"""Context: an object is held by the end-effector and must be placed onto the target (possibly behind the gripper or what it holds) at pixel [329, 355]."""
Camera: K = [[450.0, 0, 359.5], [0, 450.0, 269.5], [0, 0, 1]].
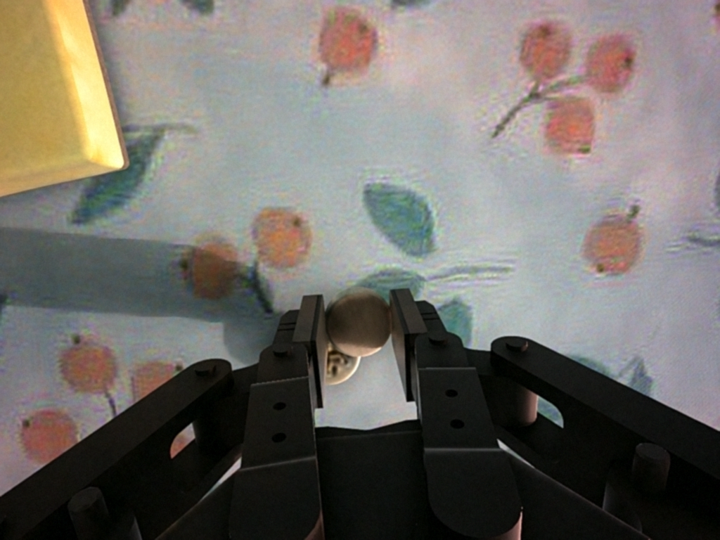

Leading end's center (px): (357, 317)
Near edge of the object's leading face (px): (352, 286)
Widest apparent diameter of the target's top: 63 px
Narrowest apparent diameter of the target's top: 60 px
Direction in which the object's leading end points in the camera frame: [-0.02, -0.17, 0.98]
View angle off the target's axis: 17°
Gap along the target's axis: 3 mm
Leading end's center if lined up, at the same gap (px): (329, 357)
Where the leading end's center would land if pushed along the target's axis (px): (357, 315)
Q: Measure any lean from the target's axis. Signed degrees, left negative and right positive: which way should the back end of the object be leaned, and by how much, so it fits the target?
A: +4°
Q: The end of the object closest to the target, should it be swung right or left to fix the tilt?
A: It should be swung left.
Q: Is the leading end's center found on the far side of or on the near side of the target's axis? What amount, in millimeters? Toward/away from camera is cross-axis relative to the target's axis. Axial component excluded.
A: Near side, 13 mm
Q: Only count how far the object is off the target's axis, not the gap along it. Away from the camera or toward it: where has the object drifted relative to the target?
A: Toward it
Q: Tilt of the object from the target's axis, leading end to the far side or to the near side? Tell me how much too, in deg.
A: Near side, 3°
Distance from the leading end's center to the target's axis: 19 mm
